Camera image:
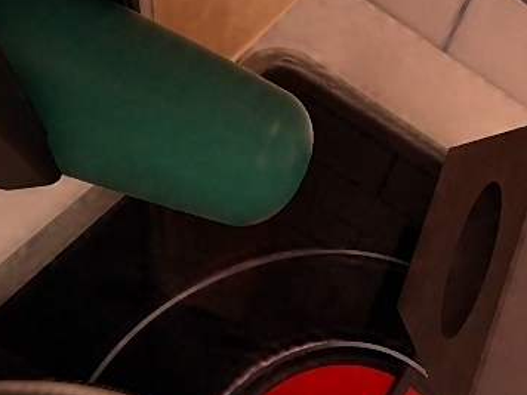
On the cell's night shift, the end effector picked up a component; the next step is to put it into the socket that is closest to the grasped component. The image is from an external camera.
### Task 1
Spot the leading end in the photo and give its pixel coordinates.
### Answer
(304, 175)

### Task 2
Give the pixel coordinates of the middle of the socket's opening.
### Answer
(469, 258)

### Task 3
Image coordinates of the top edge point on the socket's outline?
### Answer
(493, 181)

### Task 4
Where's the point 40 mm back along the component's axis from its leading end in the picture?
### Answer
(26, 65)

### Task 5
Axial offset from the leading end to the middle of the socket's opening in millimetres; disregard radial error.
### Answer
28.3 mm

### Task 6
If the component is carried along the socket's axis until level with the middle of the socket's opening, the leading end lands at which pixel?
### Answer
(467, 227)

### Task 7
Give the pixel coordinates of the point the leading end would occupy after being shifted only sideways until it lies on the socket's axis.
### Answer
(291, 203)

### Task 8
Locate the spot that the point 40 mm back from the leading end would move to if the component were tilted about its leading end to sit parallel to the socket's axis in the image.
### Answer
(31, 88)

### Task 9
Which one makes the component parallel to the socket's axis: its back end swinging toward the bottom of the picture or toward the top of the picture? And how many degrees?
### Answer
down, 4°

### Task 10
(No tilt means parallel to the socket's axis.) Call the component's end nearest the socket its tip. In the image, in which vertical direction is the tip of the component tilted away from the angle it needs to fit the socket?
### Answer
Down

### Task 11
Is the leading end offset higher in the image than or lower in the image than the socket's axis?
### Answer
higher

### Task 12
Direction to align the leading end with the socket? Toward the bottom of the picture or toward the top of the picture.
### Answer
down

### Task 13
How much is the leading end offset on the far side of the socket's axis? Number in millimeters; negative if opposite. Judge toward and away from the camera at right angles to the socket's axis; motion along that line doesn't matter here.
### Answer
8.4

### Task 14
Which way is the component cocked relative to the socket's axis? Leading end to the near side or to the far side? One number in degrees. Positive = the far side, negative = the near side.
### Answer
7

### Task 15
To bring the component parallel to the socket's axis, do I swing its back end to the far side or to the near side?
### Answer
far side
